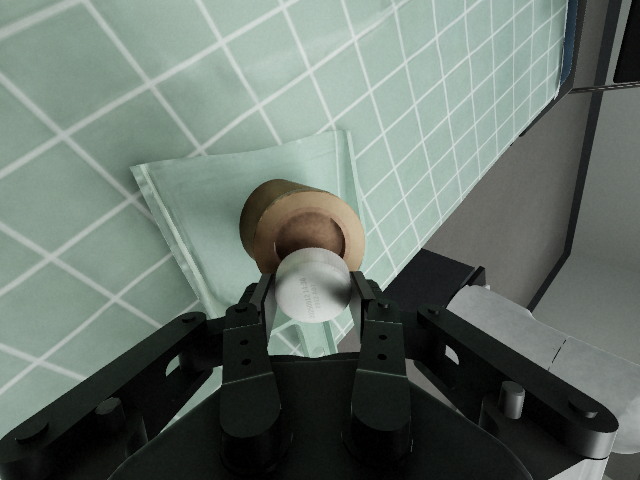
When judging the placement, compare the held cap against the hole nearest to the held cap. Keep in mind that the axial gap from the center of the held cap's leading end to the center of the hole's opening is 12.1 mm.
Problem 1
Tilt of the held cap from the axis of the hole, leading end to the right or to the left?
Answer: right
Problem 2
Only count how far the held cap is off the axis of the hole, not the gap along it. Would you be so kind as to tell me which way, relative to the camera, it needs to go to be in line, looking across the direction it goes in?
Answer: Toward the camera
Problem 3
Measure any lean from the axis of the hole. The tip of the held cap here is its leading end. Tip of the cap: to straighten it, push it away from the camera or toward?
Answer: Away
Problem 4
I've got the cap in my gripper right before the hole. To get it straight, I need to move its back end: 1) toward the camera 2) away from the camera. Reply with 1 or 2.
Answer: 1
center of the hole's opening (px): [310, 247]
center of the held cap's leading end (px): [312, 277]
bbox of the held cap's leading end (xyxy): [276, 247, 349, 304]
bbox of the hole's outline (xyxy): [274, 212, 345, 280]
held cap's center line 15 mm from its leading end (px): [313, 295]
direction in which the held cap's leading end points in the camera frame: [-0.04, -0.52, 0.86]
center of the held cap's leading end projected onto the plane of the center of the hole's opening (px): [311, 269]
